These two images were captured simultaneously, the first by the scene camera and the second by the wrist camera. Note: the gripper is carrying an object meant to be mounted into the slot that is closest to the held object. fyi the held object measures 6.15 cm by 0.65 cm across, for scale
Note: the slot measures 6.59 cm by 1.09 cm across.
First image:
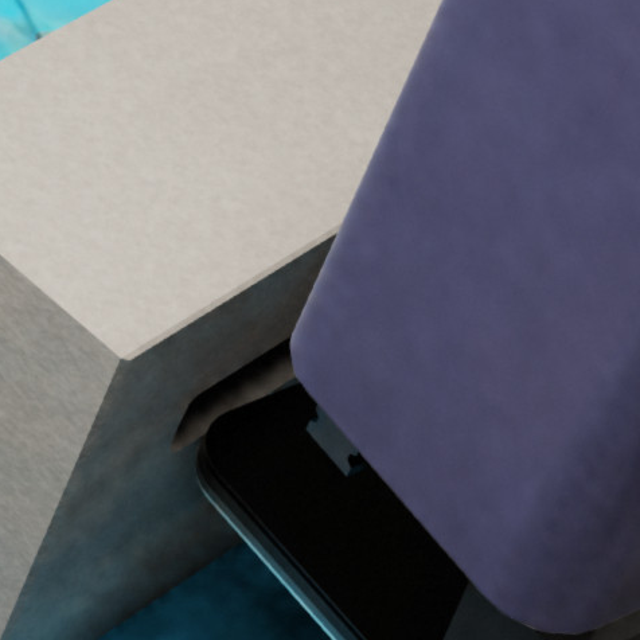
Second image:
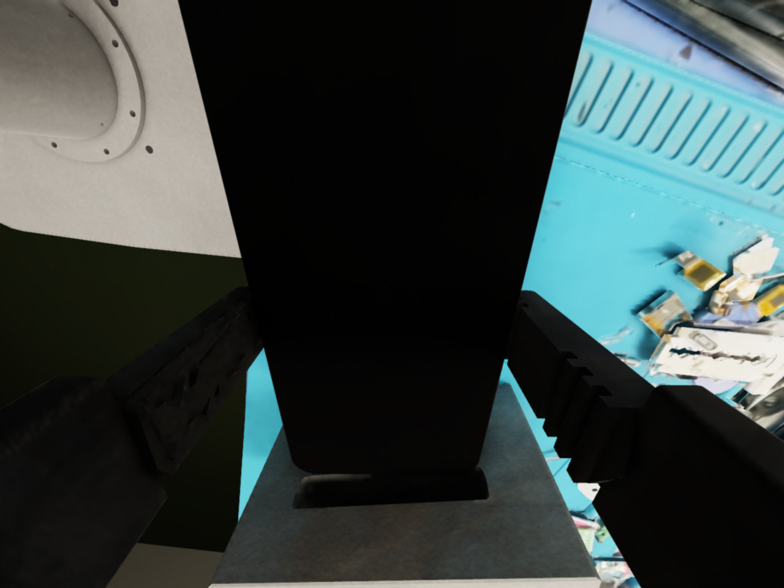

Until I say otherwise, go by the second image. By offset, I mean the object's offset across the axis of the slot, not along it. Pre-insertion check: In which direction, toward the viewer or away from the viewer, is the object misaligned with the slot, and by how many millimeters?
Away from the viewer, 4 mm
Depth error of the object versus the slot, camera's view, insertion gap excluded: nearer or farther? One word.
farther
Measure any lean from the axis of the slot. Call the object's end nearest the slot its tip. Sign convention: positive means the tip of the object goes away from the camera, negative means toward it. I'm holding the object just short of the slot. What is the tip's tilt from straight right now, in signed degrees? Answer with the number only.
4.3
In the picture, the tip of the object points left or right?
left
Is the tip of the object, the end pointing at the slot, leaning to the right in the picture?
No
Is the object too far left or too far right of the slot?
right
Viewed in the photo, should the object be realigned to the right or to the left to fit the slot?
Left
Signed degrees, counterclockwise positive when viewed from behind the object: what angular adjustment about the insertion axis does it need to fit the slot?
-2.2
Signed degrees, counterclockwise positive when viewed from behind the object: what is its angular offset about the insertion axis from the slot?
+2.2
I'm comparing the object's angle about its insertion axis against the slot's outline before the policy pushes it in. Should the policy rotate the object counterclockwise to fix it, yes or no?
No.
